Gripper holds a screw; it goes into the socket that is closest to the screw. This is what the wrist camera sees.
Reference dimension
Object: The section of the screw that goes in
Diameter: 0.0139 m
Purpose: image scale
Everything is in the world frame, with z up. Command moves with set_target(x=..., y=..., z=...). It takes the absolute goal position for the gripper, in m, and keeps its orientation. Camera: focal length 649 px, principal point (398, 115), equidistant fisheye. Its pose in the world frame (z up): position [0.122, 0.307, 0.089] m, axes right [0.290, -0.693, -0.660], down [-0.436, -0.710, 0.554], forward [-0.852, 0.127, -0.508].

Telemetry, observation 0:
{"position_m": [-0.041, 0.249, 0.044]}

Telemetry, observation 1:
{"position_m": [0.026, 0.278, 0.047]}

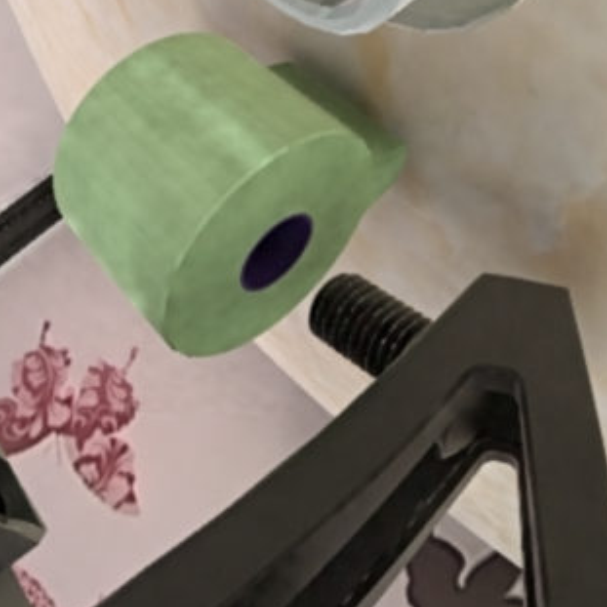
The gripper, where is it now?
[0.026, 0.278, 0.047]
